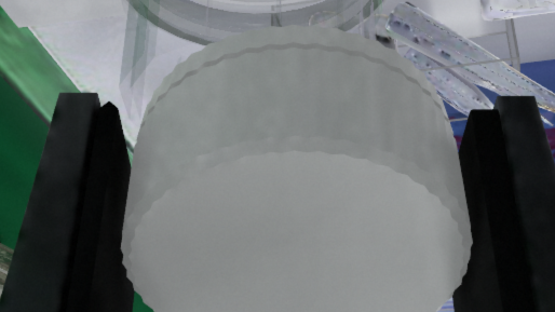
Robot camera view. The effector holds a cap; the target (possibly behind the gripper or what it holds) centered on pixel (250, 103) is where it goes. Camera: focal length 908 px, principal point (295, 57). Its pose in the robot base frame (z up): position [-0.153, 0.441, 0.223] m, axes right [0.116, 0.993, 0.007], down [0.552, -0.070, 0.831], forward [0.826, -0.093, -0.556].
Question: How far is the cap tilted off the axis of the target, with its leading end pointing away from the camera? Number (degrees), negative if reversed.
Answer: 16

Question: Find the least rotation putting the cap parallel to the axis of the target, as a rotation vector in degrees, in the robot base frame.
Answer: [2, 16, 0]

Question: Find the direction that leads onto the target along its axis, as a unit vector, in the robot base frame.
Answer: [0.00, 0.00, -1.00]

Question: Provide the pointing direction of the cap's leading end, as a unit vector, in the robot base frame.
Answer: [0.28, -0.04, -0.96]

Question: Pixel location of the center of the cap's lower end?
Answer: (295, 145)

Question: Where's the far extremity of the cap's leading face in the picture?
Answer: (292, 243)

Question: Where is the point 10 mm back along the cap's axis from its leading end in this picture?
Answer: (296, 207)

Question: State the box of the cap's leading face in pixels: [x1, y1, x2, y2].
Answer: [141, 23, 449, 243]

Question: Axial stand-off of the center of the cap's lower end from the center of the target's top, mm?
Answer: 6.0 mm

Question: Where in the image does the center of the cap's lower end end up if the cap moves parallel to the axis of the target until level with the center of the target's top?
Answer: (295, 103)

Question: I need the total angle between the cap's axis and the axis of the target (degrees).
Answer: 16°
